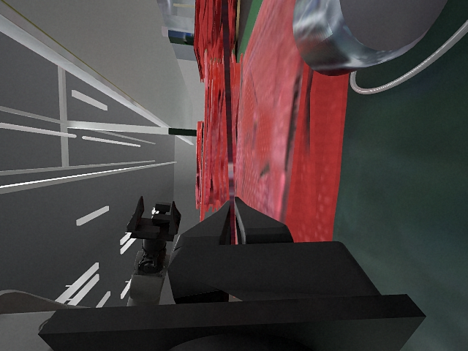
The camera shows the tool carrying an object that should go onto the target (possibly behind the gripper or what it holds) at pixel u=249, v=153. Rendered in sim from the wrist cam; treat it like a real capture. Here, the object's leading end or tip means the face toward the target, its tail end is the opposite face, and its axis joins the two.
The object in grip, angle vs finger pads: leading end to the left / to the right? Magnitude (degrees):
Can't tell exactly from this view: somewhere between 36 degrees right and 110 degrees right. A closer look or another angle would help.
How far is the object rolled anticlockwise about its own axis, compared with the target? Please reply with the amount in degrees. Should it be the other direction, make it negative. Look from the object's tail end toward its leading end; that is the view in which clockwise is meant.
-11
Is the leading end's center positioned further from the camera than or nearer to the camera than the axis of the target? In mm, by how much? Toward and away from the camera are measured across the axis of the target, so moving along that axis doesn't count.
Can't tell exactly from this view: somewhere between 6.0 mm nearer and 15.0 mm further. I'd look again from closer, or from another side.
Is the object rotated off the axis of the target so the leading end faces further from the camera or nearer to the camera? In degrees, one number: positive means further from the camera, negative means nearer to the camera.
-7
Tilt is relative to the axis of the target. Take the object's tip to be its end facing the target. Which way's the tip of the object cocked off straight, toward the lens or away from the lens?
Toward
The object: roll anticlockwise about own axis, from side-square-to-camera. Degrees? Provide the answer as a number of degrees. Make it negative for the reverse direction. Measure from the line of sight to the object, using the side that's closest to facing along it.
-7
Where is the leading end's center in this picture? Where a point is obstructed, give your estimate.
(232, 144)
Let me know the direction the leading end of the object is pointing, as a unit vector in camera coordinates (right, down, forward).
[1.00, -0.03, 0.01]
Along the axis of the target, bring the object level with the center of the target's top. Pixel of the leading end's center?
(249, 145)
